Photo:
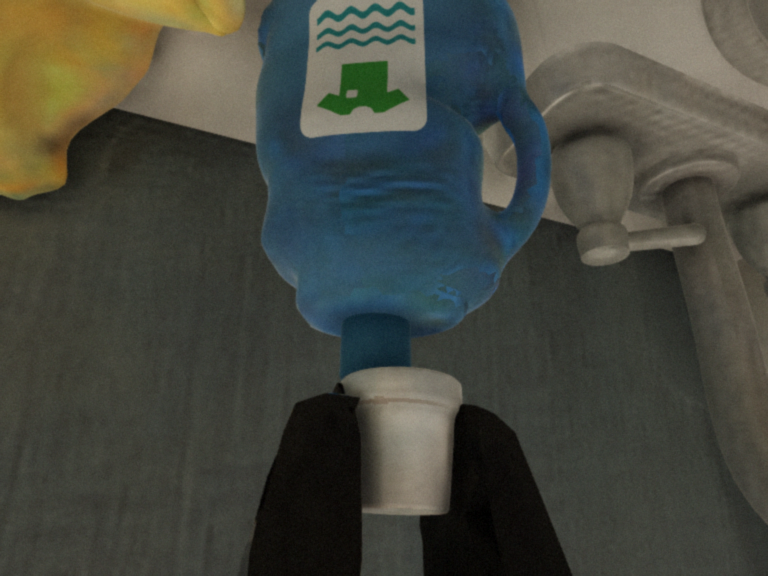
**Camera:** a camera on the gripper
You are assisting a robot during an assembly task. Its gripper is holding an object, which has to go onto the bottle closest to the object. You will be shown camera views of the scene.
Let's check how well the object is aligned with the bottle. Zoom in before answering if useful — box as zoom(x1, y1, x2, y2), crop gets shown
zoom(290, 320, 540, 570)
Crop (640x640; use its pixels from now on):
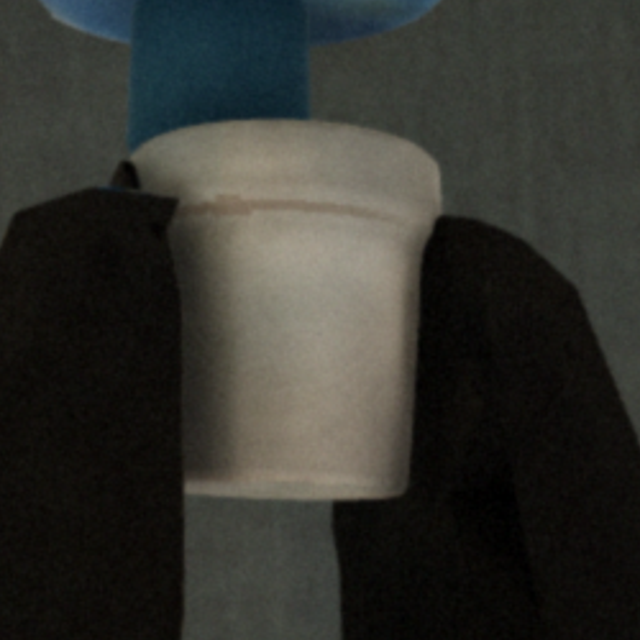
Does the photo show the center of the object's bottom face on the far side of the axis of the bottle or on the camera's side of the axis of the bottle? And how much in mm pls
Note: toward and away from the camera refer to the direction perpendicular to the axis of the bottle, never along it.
Camera's side, 3 mm
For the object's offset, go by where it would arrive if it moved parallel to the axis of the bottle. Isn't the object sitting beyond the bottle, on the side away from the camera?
No
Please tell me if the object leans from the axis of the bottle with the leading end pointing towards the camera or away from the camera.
Away
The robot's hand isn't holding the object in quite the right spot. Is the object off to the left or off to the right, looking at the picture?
It's off to the right.
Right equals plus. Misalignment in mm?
5 mm
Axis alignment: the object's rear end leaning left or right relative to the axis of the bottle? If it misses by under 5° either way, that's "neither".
neither
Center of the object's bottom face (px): [283, 166]
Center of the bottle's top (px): [219, 152]
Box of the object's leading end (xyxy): [128, 116, 439, 207]
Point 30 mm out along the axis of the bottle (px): [209, 553]
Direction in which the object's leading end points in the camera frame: [0.03, -0.89, 0.46]
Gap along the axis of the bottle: 2 mm
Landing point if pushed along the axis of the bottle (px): [283, 145]
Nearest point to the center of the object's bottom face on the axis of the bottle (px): [218, 173]
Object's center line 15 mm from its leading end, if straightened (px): [282, 362]
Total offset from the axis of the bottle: 6 mm
